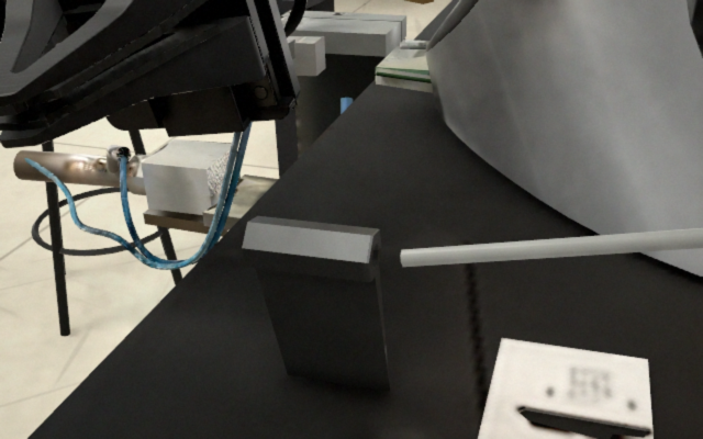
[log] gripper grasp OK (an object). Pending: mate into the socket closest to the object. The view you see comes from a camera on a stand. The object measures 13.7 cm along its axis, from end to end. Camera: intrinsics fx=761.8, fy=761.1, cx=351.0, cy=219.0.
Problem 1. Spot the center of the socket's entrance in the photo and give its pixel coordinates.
(375, 255)
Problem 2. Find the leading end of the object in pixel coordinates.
(403, 258)
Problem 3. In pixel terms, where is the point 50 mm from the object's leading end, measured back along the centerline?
(616, 243)
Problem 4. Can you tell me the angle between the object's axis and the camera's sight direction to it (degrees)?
70.8 deg
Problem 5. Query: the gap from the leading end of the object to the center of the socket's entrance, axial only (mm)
7 mm
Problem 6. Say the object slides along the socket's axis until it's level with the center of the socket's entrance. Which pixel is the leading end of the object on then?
(375, 255)
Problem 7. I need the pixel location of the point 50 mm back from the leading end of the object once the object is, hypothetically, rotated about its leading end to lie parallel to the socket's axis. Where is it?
(616, 283)
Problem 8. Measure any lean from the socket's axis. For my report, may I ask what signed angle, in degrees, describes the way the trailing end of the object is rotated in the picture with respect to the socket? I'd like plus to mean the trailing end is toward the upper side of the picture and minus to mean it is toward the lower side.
+10.0°
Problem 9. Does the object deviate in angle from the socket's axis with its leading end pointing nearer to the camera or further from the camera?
Further
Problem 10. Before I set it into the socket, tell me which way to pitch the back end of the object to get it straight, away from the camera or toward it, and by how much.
Away from the camera by 9.4°
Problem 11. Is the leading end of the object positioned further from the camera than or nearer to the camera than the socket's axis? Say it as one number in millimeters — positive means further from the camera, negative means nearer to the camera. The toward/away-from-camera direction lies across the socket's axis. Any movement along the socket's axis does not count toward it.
0
